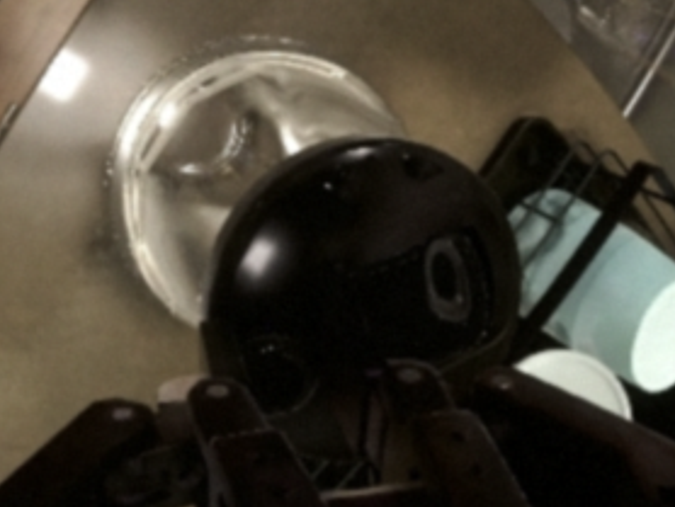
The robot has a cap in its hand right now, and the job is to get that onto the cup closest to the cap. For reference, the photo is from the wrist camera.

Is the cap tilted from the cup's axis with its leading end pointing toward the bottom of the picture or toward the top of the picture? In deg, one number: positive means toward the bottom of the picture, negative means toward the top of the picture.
4

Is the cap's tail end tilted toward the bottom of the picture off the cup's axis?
no

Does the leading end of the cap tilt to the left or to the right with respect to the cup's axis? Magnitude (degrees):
right, 1°

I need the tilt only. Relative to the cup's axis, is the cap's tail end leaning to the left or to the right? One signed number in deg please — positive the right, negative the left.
-1

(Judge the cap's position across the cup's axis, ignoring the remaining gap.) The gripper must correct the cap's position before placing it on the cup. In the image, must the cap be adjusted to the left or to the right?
To the left

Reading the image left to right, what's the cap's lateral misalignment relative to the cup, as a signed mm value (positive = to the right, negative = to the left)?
+22.1 mm

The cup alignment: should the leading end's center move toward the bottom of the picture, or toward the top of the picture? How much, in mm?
up, 21.8 mm
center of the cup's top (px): [289, 218]
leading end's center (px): [364, 300]
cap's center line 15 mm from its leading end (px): [383, 317]
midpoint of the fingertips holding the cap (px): [274, 350]
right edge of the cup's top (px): [426, 221]
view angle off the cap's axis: 28°
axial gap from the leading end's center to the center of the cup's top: 9.9 mm
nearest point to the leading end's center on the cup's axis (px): [299, 228]
